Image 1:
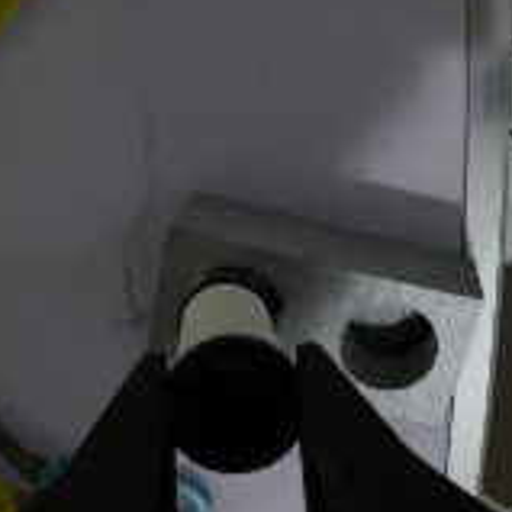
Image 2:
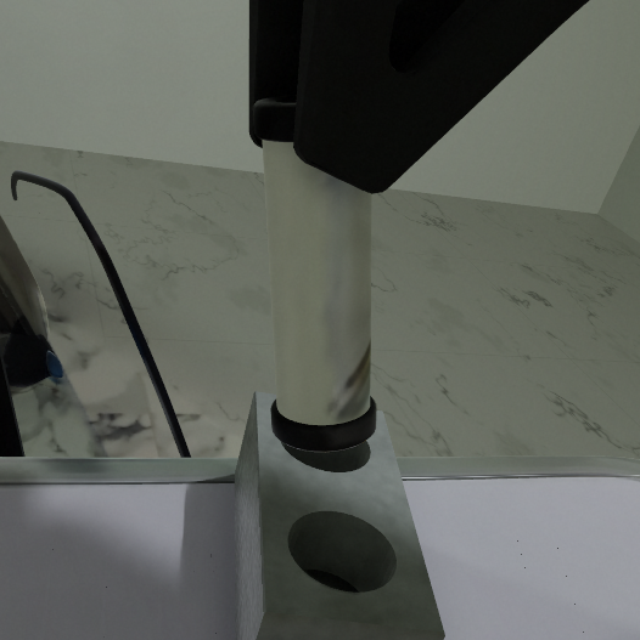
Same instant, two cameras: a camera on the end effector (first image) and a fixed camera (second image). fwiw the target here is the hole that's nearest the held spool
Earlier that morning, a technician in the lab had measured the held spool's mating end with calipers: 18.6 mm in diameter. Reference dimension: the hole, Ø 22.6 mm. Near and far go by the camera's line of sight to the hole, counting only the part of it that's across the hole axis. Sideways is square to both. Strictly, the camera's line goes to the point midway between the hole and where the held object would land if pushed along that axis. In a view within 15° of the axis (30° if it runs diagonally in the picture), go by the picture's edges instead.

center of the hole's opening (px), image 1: (235, 310)
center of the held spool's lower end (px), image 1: (225, 320)
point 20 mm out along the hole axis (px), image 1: (217, 349)
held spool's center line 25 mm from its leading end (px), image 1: (224, 353)
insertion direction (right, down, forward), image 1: [0.20, -0.14, 0.97]
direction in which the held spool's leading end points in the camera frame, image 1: [0.01, 0.07, 1.00]
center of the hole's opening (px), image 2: (342, 549)
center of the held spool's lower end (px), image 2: (323, 427)
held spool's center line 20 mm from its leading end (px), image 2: (321, 321)
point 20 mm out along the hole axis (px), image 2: (370, 473)
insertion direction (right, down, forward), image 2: [-0.20, 0.78, 0.59]
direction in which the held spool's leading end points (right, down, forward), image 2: [0.06, 0.87, 0.49]
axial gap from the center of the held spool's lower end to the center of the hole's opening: 27.7 mm
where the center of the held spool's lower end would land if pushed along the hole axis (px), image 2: (289, 538)
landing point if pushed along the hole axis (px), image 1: (250, 269)
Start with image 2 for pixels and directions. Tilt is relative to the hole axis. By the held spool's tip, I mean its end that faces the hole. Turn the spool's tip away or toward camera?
away
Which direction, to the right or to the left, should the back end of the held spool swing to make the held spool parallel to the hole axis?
right
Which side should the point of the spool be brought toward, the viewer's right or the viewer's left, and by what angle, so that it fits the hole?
The viewer's left, 16.4°
